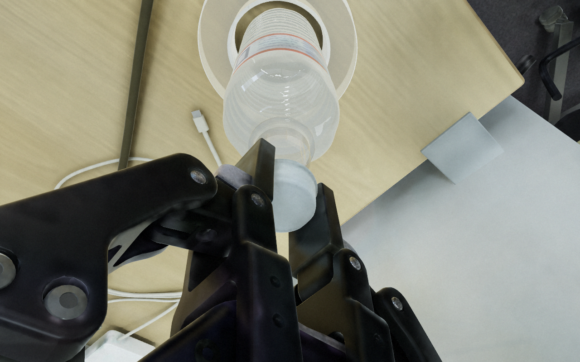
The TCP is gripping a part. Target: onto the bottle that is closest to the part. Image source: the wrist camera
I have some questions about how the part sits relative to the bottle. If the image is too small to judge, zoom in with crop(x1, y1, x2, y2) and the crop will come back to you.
crop(210, 100, 350, 240)
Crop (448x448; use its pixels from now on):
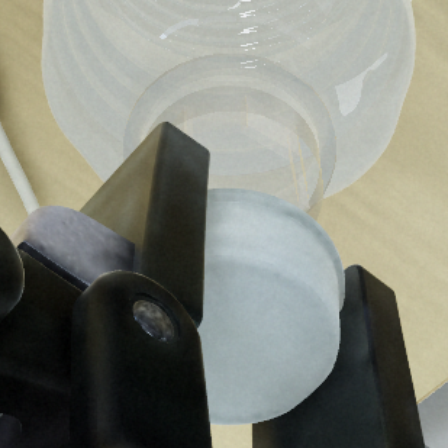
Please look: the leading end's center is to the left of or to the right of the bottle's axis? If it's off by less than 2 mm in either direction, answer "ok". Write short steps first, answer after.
Leading end at [229, 284], bottle at [230, 195]
Gap along the axis ≈ 16.3 mm
Pushed straight on, it lands at [228, 214]
Its miss has a component of 2.4 px left
Scale that way ≈ 7.36 px/mm
Offset = 2.4 / 7.36 = 0.3 mm
=> ok
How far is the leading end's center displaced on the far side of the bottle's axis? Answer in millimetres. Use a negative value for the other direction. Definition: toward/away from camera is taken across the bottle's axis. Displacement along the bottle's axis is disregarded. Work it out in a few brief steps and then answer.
Leading end at [229, 284], bottle at [230, 195]
Gap along the axis ≈ 16.3 mm
Pushed straight on, it lands at [228, 214]
Its miss has a component of 19.5 px to the far side
Scale that way ≈ 6.24 px/mm
Offset = 19.5 / 6.24 = 3.1 mm
=> 3.1
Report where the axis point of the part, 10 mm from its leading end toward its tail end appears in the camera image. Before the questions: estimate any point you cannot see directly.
[227, 335]
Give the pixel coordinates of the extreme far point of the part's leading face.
[230, 372]
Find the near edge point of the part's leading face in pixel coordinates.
[227, 186]
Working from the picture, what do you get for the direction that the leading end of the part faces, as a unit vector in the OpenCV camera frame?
[0.01, -0.58, 0.82]
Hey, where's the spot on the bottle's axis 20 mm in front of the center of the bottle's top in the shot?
[231, 282]
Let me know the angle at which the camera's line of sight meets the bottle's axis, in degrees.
32
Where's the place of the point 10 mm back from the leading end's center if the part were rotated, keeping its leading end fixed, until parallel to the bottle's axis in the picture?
[229, 334]
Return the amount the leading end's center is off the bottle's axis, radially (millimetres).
3.1
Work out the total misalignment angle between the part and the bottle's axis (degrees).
2
